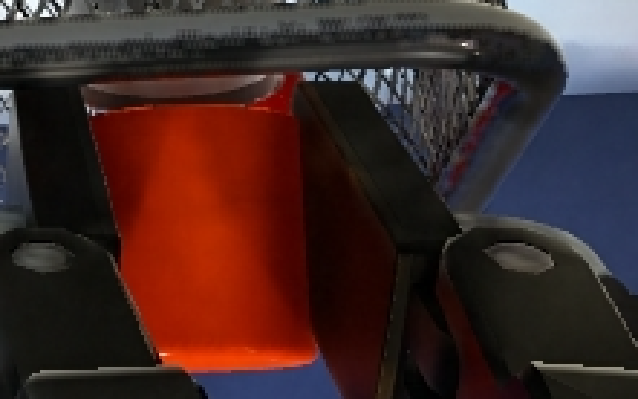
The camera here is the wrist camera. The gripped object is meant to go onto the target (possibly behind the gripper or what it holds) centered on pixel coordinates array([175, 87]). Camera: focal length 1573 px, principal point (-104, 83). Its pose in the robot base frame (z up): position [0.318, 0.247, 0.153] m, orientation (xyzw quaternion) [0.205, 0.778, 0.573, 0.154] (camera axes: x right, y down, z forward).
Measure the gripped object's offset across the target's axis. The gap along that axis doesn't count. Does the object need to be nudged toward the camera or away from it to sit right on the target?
Away from it

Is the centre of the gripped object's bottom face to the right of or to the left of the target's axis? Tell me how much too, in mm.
Left, 0.1 mm

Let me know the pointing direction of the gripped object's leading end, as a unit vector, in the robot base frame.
[-0.03, -0.06, -1.00]

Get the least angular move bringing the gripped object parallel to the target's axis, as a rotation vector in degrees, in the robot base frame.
[4, -1, 0]

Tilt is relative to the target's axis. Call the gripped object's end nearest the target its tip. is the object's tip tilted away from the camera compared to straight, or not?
no

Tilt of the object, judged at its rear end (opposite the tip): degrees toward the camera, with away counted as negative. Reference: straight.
-4°

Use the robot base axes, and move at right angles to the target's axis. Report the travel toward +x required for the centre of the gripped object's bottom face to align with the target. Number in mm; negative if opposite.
0.4

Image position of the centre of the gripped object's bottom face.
(176, 130)

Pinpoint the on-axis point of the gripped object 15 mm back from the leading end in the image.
(182, 268)

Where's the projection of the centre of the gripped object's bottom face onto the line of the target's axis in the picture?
(177, 134)

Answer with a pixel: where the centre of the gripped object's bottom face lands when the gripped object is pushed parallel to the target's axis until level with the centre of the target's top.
(173, 83)
